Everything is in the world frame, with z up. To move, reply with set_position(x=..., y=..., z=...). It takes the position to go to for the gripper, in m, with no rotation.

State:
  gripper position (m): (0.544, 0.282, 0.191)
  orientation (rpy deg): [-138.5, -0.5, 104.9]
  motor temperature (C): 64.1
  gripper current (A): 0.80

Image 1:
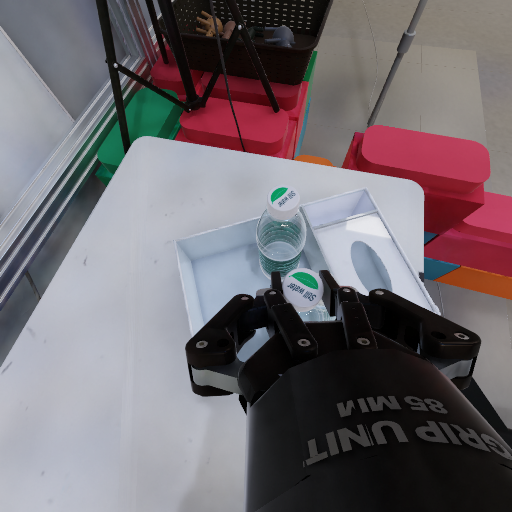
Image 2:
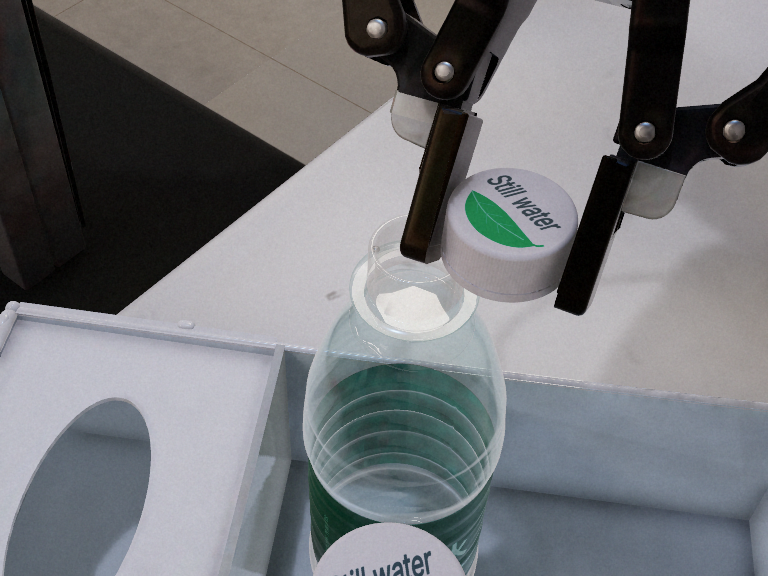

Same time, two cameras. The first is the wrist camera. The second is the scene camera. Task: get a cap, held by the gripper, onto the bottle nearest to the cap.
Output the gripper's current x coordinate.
0.544
